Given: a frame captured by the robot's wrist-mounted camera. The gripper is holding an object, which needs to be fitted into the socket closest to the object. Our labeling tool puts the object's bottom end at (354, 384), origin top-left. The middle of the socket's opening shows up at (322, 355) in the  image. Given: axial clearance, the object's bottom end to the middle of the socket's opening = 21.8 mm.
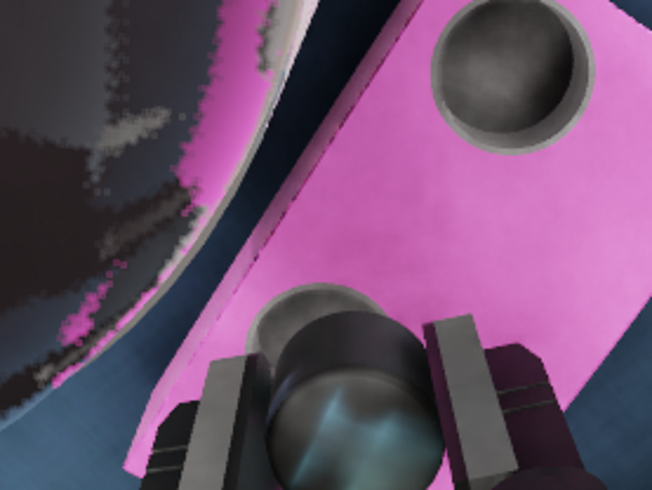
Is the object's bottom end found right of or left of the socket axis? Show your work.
Leading end at (354, 384), socket at (322, 355)
Gap along the axis ≈ 21.8 mm
Pushed straight in, it lands at (354, 322)
Its miss has a component of 31.1 px right
Scale that way ≈ 6.25 px/mm
Offset = 31.1 / 6.25 = 5.0 mm
Final answer: Right
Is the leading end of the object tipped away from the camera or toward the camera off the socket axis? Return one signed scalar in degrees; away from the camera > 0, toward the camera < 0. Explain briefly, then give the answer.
If it were straight, the object would be seen about 27° from end-on
It's seen about 27° from end-on
Its tail end leans 27 - 27 = 0°
Final answer: 0
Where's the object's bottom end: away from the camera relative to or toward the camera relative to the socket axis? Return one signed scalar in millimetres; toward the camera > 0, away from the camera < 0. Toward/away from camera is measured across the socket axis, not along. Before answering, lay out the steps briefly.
Leading end at (354, 384), socket at (322, 355)
Gap along the axis ≈ 21.8 mm
Pushed straight in, it lands at (354, 322)
Its miss has a component of 34.3 px toward the camera
Scale that way ≈ 5.68 px/mm
Offset = 34.3 / 5.68 = 6.0 mm
Final answer: 6.0
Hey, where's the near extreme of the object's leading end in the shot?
(357, 310)
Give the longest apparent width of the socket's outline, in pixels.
143 px
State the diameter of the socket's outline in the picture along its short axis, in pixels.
128 px
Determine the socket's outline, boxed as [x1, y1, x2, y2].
[250, 288, 394, 417]
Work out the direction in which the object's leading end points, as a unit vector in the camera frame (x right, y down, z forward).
[-0.02, -0.25, 0.97]
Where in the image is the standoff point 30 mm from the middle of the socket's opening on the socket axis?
(316, 450)
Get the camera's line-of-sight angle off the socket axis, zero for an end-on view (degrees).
25 deg
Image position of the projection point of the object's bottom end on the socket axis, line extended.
(318, 421)
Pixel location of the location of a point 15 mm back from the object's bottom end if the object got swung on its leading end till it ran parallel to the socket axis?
(355, 438)
